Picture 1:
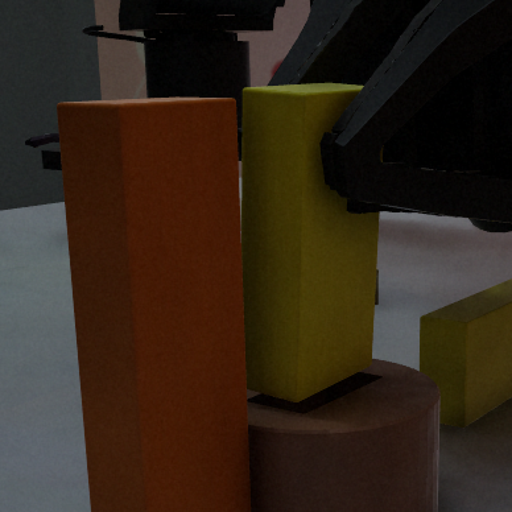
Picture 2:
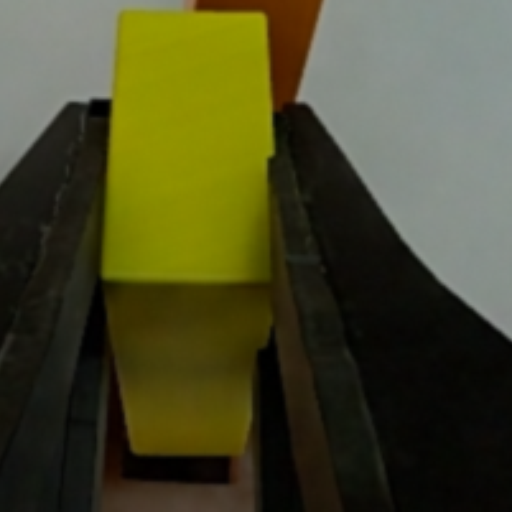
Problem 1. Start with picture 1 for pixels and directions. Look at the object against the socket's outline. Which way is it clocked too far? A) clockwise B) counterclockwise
B
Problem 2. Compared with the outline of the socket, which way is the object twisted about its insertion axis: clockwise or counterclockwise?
It's twisted counterclockwise.
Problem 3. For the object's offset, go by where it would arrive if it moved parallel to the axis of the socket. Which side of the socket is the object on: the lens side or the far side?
the lens side
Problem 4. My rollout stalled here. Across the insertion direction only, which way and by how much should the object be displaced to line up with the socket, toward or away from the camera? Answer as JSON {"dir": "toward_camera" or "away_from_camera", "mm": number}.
{"dir": "away_from_camera", "mm": 1.9}
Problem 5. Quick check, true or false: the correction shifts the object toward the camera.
False
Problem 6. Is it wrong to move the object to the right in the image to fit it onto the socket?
No
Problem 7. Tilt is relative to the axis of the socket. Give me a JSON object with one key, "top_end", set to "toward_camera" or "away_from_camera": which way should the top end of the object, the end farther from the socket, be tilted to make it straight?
{"top_end": "away_from_camera"}
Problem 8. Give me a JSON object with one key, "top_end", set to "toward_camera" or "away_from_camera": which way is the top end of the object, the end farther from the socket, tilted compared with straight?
{"top_end": "toward_camera"}
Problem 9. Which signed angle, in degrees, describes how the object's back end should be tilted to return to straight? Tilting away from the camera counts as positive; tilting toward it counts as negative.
+3°
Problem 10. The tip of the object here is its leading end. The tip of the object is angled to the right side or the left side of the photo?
It is angled to the left side.
